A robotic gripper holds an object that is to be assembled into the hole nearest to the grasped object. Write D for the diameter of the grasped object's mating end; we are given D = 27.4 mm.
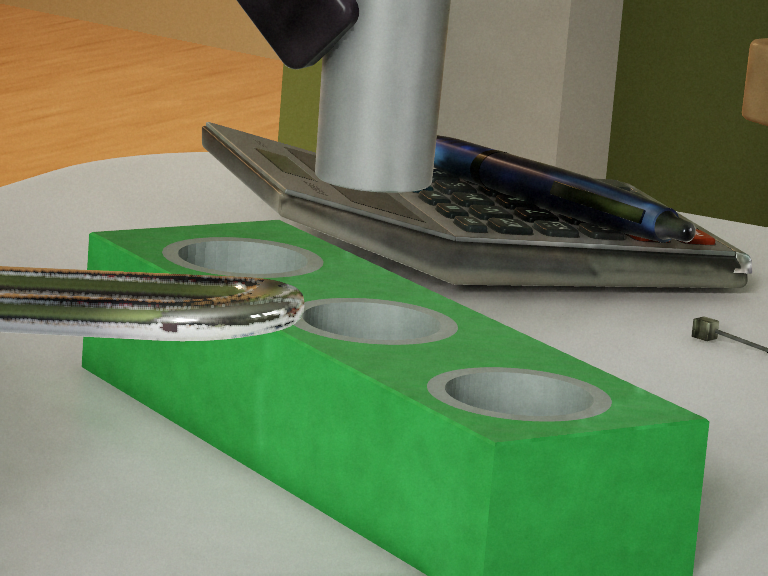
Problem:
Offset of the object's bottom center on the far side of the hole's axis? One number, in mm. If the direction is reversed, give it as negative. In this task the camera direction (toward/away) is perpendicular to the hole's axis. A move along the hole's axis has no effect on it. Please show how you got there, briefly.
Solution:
Bottom at (373, 179), hole at (371, 320)
Gap along the axis ≈ 31.4 mm
Pushed straight in, it lands at (362, 312)
Its miss has a component of 7.2 px to the far side
Scale that way ≈ 1.13 px/mm
Offset = 7.2 / 1.13 = 6.4 mm
Answer: 6.4
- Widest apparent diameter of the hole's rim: 139 px
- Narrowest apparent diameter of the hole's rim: 36 px
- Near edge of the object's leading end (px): (372, 192)
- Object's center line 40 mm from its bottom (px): (387, 5)
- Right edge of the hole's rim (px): (441, 326)
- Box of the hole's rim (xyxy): [302, 302, 440, 339]
